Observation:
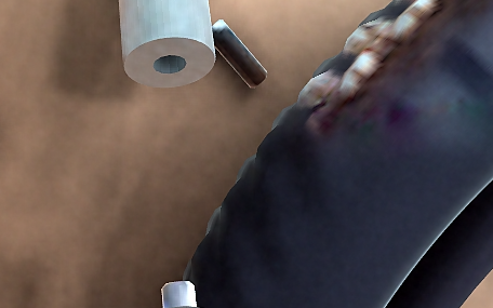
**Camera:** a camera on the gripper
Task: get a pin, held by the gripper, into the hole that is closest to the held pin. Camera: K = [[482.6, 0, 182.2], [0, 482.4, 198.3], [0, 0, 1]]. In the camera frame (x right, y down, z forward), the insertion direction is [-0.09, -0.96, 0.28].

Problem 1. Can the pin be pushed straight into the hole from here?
No. Shift the pin 3 mm right and 9 mm away from the camera. Then guide it straight in.
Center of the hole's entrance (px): [169, 64]
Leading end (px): [177, 282]
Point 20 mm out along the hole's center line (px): [176, 129]
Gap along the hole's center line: 62 mm
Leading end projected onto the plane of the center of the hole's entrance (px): [156, 47]
